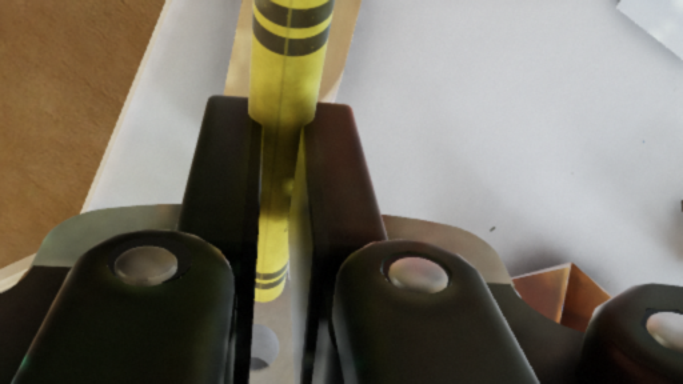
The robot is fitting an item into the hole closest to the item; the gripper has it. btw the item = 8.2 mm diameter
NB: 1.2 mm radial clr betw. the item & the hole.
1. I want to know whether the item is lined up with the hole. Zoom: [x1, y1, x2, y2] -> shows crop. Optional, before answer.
[120, 154, 350, 384]
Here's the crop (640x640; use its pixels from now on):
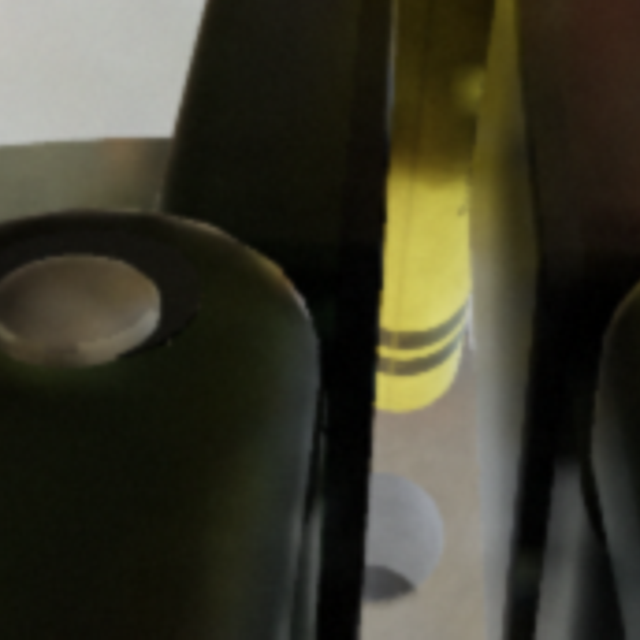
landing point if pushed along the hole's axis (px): (379, 510)
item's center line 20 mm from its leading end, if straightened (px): (416, 193)
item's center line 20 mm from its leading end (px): (413, 215)
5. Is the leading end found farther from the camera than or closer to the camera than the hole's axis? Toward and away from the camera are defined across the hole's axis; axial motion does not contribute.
farther
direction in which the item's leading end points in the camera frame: [-0.14, 0.52, 0.84]
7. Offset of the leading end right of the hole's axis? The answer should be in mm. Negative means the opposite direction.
0.1
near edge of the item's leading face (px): (390, 413)
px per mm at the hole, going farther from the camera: 12.4
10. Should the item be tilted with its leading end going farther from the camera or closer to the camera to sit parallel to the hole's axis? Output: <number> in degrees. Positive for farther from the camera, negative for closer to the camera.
-4
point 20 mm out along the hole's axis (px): (389, 417)
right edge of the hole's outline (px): (444, 542)
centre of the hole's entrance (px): (375, 535)
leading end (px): (397, 356)
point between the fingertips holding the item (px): (434, 31)
